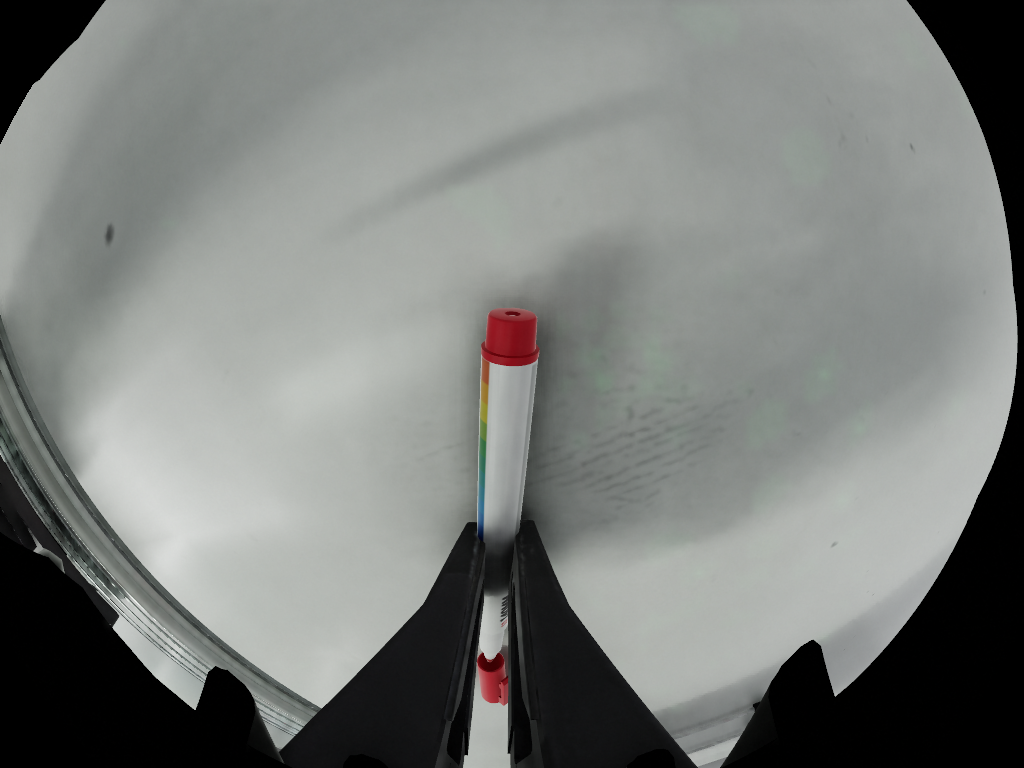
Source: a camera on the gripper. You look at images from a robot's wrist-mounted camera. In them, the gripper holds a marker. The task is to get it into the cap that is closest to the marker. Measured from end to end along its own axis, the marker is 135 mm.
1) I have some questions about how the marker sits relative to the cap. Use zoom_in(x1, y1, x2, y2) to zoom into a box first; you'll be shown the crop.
zoom_in(420, 610, 520, 710)
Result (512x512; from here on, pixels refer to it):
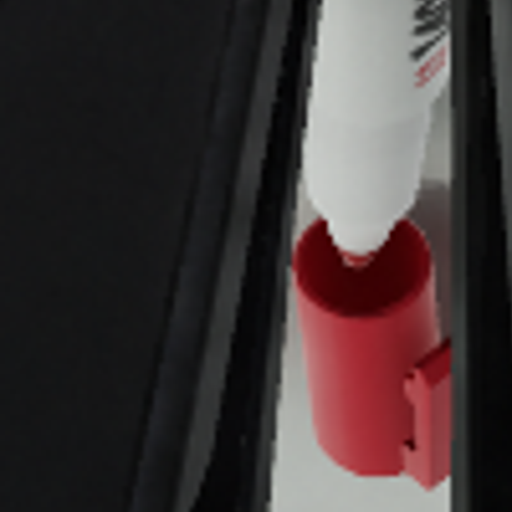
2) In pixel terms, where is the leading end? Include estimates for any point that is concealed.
(357, 260)
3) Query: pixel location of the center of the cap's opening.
(361, 261)
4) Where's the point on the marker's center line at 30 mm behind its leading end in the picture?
(367, 95)
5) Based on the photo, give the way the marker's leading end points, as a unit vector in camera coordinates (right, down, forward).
[-0.06, 0.89, 0.45]
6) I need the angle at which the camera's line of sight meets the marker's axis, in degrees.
23°
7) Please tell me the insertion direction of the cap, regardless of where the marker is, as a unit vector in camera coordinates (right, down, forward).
[0.00, 0.91, 0.42]
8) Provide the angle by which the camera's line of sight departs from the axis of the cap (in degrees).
25°
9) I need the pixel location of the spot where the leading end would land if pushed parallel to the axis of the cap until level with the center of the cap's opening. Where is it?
(357, 264)
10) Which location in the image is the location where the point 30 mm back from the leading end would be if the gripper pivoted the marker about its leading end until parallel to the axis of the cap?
(337, 81)
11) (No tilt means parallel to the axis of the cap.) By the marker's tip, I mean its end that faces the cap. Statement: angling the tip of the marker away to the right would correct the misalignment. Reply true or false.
true
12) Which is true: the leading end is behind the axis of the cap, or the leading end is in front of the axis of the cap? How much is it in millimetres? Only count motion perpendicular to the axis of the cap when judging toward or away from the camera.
In front, 0.3 mm
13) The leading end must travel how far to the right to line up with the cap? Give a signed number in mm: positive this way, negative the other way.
0.3
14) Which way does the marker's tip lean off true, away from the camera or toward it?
Away
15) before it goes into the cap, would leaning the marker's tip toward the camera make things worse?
no
